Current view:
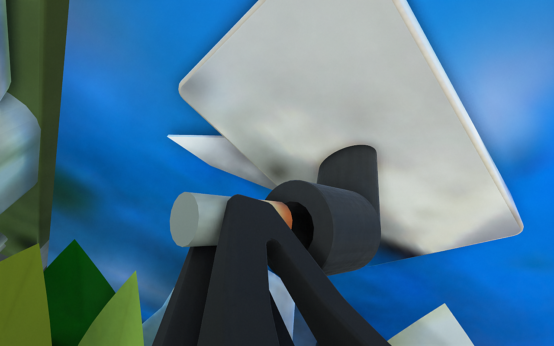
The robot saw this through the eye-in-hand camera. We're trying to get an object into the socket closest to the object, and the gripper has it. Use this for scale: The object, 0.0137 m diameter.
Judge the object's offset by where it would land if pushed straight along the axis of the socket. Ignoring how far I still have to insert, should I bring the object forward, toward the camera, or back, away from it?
I should bring it forward.
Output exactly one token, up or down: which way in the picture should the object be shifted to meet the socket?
down
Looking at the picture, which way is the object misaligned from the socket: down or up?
Up
